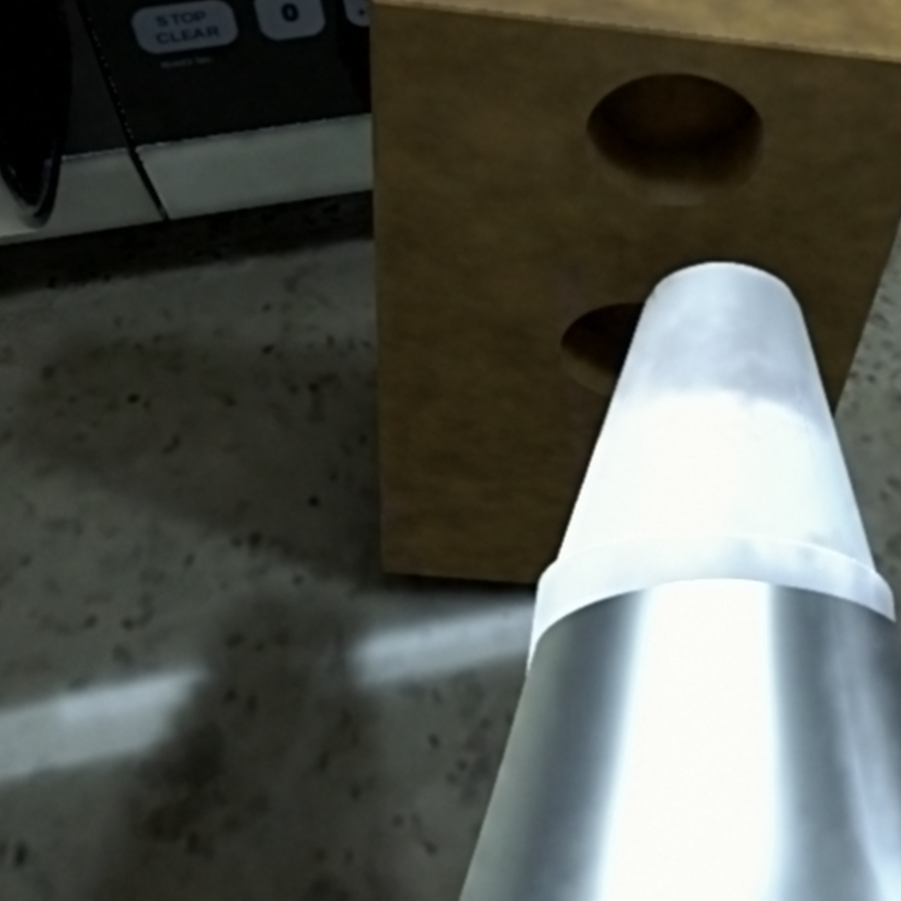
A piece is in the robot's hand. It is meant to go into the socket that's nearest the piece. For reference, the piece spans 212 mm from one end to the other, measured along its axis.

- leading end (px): (722,294)
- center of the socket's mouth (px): (675,141)
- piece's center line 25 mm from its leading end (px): (719,483)
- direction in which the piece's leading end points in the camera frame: [0.03, -0.78, 0.63]
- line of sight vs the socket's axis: 41 deg
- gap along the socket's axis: 23 mm
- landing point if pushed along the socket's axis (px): (720,162)

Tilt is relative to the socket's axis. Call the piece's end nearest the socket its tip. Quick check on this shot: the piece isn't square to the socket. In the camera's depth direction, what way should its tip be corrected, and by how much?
Away from the camera, 7°

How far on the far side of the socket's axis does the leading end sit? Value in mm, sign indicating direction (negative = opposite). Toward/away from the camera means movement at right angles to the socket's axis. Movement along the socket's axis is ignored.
4

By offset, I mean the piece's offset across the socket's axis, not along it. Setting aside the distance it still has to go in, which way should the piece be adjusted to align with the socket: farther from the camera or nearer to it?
Nearer

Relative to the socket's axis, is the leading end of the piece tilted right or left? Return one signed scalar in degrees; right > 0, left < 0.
1
